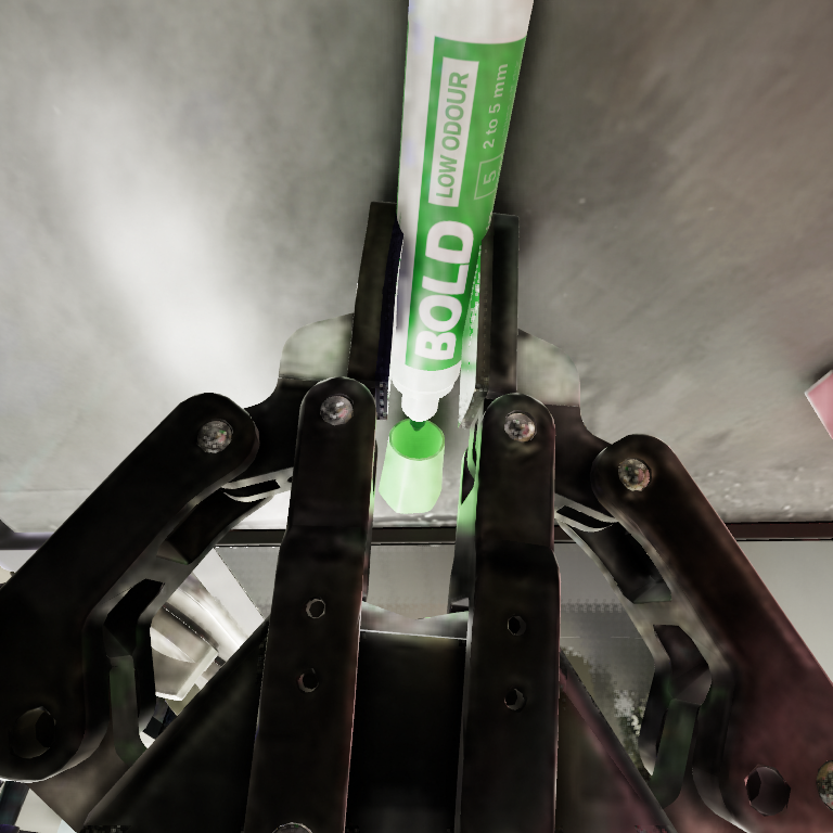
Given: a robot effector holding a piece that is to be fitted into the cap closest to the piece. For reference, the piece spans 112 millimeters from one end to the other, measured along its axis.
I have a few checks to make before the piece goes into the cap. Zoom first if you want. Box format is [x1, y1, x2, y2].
[350, 350, 500, 500]
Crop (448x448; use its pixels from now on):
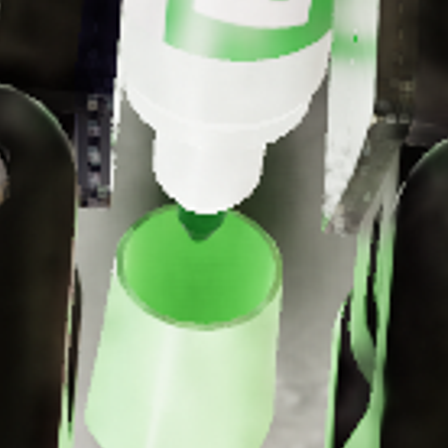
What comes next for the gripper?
It's lined up and straight, so slide it straight in.
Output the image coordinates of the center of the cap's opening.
[199, 264]
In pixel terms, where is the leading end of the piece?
[198, 236]
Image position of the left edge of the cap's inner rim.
[123, 254]
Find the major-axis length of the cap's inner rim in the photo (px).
152
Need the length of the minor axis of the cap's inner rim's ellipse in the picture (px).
115
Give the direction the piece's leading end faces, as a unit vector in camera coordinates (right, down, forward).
[-0.08, 0.67, 0.74]
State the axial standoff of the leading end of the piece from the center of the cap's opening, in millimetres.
1.6
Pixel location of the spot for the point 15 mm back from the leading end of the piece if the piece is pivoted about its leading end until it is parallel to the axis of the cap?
[213, 118]
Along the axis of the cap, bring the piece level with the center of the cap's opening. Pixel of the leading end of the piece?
[197, 247]
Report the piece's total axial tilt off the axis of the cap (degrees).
0
